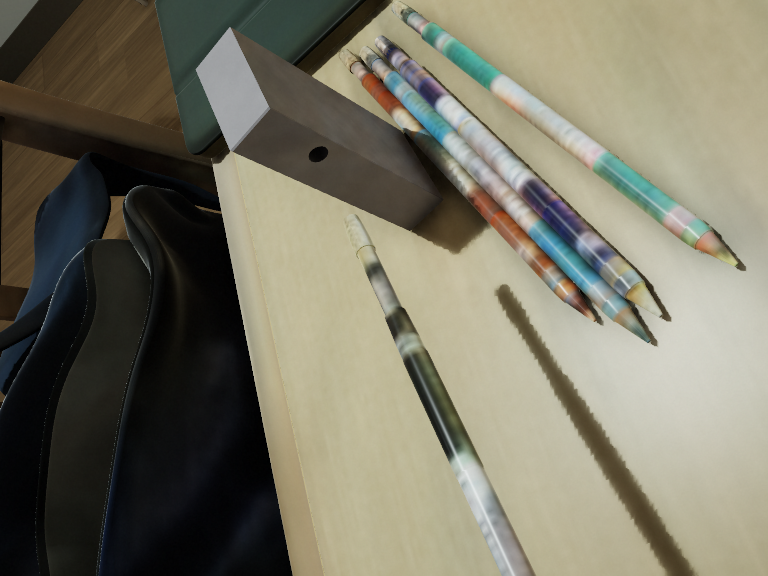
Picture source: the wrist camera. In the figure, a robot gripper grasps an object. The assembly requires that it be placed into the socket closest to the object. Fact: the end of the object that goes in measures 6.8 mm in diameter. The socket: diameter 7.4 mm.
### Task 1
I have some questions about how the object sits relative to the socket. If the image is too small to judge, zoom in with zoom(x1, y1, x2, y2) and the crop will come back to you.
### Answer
zoom(260, 130, 440, 310)
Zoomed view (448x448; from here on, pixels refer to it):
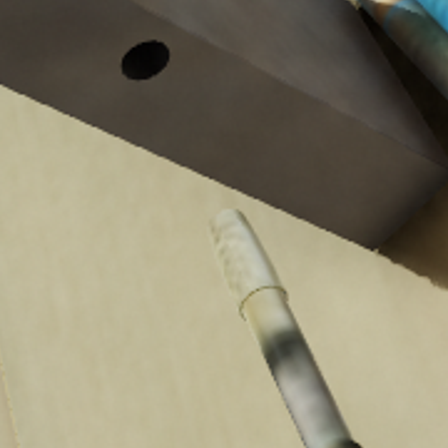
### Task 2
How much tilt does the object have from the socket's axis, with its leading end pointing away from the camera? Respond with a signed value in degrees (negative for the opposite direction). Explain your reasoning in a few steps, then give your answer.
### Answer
Leading end at (224, 221)
30 mm back along its center line: (303, 388)
If it were straight, that would be at (312, 392)
The difference has a component of 7.0 px closer to the camera
At about 4.21 px/mm, that's 7.0 / 4.21 = 1.7 mm
Its back end leans asin(1.7 / 30) = 3° that way, so its leading end points farther from the camera
Final answer: +3
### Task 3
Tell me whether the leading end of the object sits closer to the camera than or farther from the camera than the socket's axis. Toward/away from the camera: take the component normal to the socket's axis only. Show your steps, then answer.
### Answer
Leading end at (224, 221), socket at (145, 60)
Gap along the axis ≈ 30.1 mm
Pushed straight in, it lands at (147, 71)
Its miss has a component of 10.2 px farther from the camera
Scale that way ≈ 4.88 px/mm
Offset = 10.2 / 4.88 = 2.1 mm
Final answer: Farther
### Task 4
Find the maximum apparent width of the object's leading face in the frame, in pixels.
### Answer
43
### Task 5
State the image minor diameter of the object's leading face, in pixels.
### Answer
28
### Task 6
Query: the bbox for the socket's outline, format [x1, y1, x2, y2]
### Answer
[120, 40, 169, 80]
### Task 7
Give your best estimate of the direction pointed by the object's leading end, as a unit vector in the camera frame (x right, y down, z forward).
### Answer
[-0.35, -0.74, 0.57]
